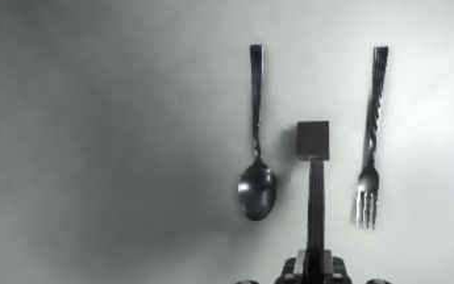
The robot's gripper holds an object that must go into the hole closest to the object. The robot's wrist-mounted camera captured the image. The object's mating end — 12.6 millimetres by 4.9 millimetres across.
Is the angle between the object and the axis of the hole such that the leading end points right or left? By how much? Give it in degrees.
0°
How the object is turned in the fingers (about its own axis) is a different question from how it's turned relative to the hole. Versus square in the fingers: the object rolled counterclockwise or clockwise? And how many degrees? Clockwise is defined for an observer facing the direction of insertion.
Can't tell exactly from this view: probably between 42° clockwise and 2° counterclockwise. I'd look again from closer, or from another side.
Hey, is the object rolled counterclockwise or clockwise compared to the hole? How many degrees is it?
Unclear from this view: somewhere between 30° clockwise and 15° counterclockwise. A closer look or another angle would help.
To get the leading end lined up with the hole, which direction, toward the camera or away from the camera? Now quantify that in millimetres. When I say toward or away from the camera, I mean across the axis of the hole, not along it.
Can't tell exactly from this view: somewhere between 8.0 mm toward and 6.0 mm away. A closer look or another angle would help.
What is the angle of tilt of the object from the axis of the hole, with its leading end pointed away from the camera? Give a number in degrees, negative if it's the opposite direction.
21
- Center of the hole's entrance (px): (316, 157)
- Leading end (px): (316, 159)
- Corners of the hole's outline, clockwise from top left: (308, 156), (324, 155), (324, 158), (309, 158)
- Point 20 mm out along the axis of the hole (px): (316, 178)
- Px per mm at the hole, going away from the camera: 0.4
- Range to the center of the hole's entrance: 20.4 cm
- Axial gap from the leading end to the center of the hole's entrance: 2.0 mm
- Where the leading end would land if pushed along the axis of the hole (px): (316, 157)
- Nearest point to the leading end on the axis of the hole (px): (316, 159)
